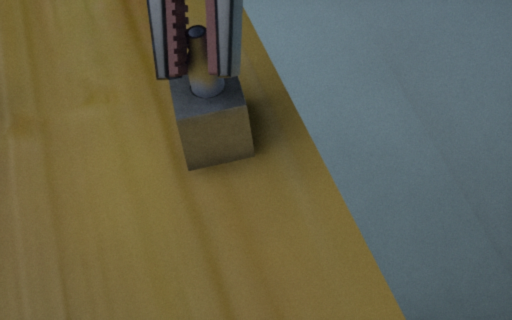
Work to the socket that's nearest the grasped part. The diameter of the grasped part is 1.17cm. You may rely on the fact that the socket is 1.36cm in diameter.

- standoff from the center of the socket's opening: 1 mm
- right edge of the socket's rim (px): (227, 81)
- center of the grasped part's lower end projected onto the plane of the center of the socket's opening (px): (208, 88)
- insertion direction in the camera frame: [0.11, 0.71, 0.70]
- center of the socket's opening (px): (208, 85)
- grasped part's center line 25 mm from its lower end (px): (196, 31)
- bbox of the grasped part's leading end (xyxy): [191, 74, 224, 98]
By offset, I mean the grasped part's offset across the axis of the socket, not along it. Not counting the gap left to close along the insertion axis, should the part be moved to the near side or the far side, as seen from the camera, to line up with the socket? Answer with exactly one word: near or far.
far
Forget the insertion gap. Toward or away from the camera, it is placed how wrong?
Too much toward the camera
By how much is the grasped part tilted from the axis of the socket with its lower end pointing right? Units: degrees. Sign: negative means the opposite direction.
+1
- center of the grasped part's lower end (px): (208, 86)
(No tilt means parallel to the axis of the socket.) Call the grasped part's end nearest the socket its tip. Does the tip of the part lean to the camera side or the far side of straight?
It leans to the far side, by 4°.
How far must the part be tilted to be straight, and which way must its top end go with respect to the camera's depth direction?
4 degrees, top end away from the camera
